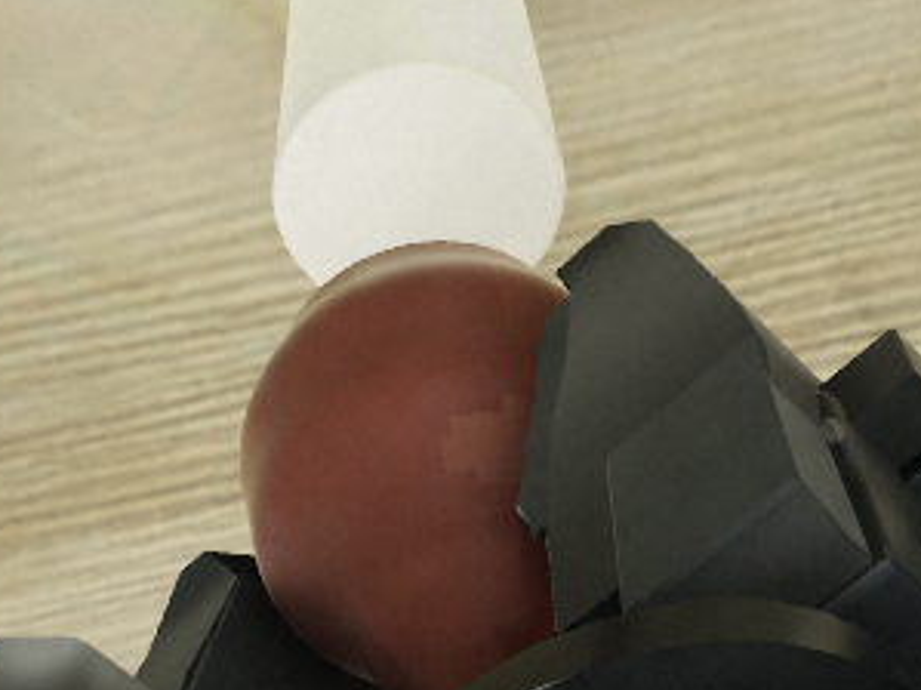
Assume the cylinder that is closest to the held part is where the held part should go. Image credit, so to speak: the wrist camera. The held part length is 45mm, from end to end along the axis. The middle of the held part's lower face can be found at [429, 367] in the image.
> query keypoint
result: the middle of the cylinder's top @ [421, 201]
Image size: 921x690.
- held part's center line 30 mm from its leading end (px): [488, 631]
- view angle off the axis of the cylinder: 30 degrees
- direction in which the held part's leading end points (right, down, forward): [-0.17, -0.49, 0.85]
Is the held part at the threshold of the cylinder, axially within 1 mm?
no
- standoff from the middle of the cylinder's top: 27.1 mm
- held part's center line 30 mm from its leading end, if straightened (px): [447, 631]
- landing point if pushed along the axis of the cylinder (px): [417, 205]
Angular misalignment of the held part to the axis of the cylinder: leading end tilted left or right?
left
